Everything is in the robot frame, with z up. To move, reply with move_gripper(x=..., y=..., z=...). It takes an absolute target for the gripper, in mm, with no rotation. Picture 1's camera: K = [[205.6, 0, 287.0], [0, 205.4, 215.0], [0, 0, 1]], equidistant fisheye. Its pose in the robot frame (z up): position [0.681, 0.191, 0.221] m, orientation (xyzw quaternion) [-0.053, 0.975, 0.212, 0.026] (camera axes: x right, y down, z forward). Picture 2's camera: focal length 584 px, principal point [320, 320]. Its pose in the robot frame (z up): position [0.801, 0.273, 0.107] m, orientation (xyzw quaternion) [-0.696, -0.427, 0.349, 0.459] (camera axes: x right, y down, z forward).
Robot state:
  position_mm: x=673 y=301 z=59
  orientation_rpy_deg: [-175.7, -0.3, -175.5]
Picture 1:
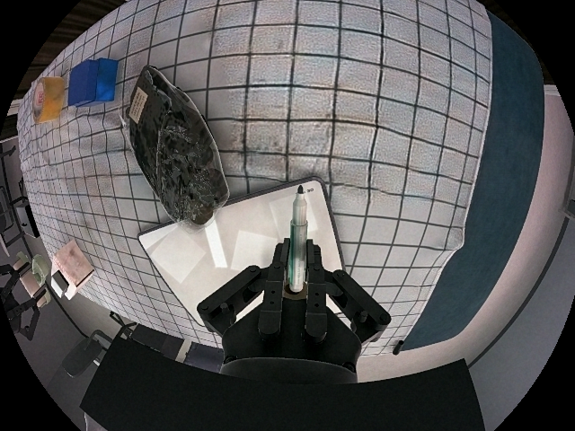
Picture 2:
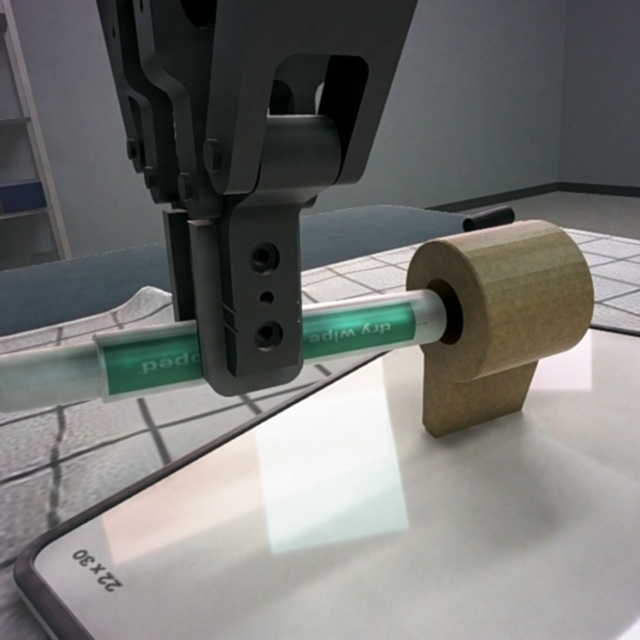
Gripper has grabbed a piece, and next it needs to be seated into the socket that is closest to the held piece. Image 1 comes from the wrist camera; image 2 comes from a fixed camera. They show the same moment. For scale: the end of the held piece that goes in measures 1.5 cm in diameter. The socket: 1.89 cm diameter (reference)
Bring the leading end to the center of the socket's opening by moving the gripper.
move_gripper(x=677, y=302, z=61)
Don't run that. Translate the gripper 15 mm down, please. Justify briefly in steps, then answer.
Now at x=673 y=301 z=59
Move by x=0 y=0 z=-15
x: 673 + 0 = 673
y: 301 + 0 = 301
z: 59 - 15 = 44
So: move_gripper(x=673, y=301, z=44)
